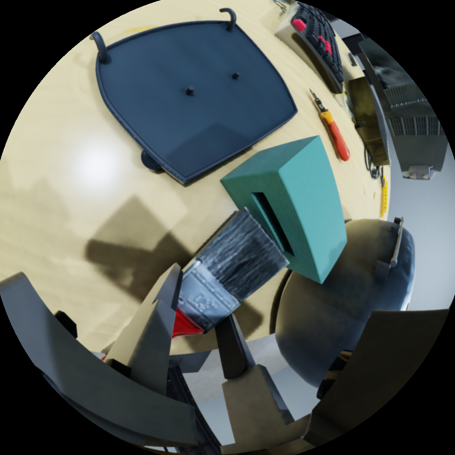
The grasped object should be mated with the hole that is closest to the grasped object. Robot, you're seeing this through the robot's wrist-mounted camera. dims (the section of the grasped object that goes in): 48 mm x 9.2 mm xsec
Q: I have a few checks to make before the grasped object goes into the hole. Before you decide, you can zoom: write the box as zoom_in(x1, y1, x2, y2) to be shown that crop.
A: zoom_in(90, 150, 330, 390)
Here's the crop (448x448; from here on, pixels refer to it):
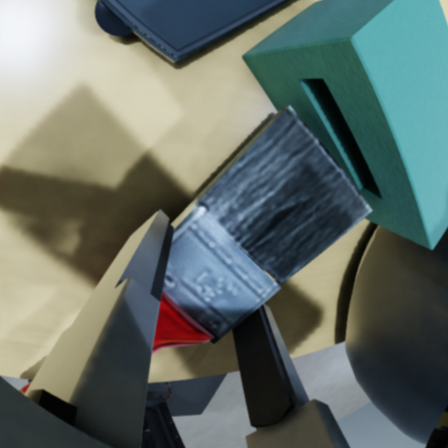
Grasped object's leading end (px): (329, 160)
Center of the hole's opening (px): (346, 144)
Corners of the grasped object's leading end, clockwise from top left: (281, 108), (291, 104), (373, 210), (359, 207)
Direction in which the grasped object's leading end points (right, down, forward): [0.72, -0.66, 0.23]
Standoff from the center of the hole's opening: 4.1 mm
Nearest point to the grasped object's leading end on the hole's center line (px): (338, 153)
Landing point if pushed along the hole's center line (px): (337, 152)

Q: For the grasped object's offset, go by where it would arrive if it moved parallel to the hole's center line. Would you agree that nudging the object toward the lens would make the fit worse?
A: No

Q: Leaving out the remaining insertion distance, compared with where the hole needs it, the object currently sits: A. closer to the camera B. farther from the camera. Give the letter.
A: B

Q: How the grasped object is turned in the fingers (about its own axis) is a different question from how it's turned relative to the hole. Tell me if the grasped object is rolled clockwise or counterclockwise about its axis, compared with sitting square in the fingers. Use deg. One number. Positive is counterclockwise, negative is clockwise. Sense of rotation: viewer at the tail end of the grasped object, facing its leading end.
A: 3.6

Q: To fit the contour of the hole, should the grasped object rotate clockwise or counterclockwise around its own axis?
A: Clockwise

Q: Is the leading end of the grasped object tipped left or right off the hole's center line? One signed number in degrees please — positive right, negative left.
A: 0.7
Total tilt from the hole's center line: 1.0°
